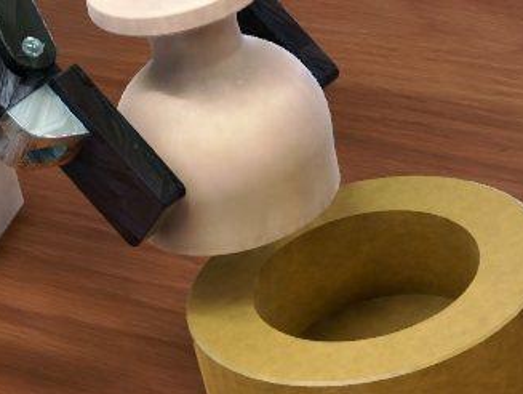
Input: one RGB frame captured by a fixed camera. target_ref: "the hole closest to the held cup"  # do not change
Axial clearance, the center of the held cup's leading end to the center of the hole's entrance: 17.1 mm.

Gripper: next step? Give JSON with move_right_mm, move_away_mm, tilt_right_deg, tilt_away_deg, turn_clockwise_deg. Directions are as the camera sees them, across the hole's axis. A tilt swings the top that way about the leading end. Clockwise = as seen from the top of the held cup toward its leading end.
{"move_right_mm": 23.2, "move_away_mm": -15.3, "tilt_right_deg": 1, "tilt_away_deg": -1, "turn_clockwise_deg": 0}
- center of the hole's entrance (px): (365, 274)
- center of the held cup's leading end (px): (238, 199)
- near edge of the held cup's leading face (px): (249, 251)
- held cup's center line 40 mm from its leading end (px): (196, 42)
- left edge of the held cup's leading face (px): (137, 225)
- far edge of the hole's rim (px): (349, 216)
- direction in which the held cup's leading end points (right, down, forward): [0.25, 0.82, 0.51]
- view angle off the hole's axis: 57.6°
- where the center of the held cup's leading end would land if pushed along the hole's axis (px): (254, 263)
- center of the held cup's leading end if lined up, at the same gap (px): (349, 209)
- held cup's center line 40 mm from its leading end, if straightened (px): (198, 43)
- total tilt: 1.4°
